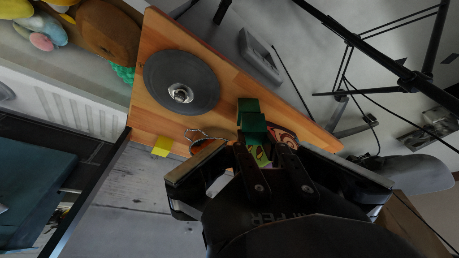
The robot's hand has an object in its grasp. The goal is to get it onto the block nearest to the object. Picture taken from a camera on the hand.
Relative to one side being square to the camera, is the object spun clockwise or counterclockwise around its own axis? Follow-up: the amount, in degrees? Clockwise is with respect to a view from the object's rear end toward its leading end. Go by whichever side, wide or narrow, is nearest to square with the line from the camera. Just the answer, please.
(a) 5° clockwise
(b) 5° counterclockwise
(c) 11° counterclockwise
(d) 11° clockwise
d

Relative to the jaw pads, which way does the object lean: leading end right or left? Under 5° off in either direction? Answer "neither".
neither

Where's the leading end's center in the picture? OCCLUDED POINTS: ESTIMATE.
(251, 120)

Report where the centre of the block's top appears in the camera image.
(248, 119)

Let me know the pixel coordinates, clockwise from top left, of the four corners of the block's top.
(238, 111), (261, 112), (256, 127), (236, 126)

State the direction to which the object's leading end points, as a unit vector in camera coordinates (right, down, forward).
[0.01, -0.80, 0.60]

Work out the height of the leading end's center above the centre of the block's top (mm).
2.7

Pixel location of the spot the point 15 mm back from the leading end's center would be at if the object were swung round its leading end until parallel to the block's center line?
(252, 129)

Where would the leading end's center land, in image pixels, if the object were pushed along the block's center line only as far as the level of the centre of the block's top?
(251, 119)
